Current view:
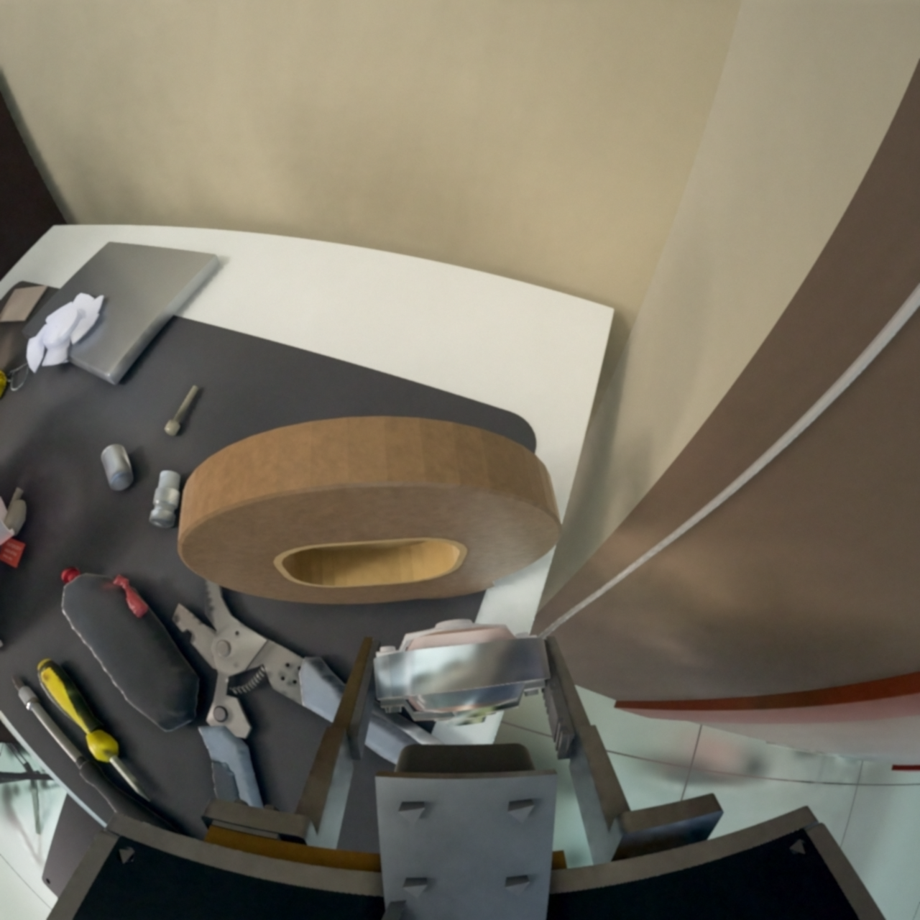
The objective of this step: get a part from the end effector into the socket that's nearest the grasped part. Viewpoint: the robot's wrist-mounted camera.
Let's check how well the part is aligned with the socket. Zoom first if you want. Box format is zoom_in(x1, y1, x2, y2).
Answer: zoom_in(140, 350, 710, 920)
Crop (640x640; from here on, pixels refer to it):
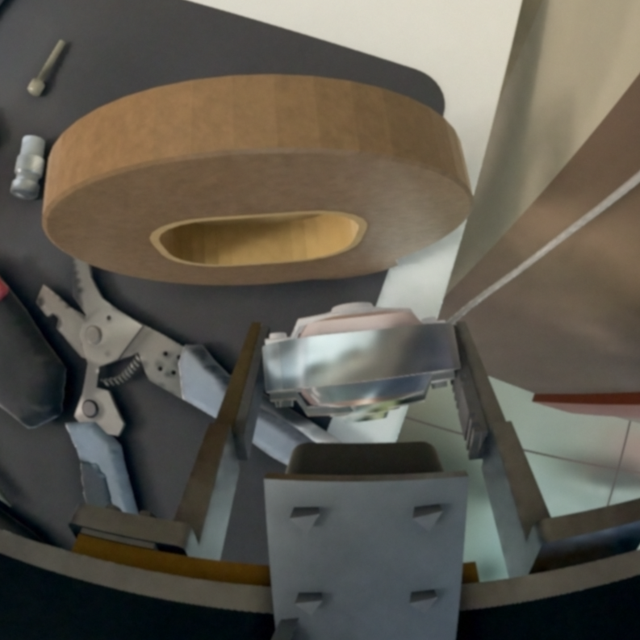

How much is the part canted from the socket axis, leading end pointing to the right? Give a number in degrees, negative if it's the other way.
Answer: 1

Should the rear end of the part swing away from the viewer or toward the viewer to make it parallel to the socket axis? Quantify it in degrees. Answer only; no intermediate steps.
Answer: 2 degrees away

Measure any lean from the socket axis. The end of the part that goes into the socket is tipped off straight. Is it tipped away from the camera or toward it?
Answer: away

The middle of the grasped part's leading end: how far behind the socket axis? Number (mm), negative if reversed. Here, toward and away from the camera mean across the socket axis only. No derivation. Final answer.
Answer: 5

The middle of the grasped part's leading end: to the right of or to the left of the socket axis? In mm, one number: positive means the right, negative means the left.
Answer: 28

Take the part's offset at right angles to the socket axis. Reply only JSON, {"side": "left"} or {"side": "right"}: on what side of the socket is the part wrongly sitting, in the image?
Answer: {"side": "right"}
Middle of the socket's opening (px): (259, 243)
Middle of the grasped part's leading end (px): (351, 306)
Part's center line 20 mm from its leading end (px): (359, 365)
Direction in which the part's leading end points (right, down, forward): [-0.12, -0.86, 0.50]
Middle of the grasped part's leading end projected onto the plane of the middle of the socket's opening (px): (343, 239)
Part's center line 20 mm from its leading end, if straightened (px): (359, 365)
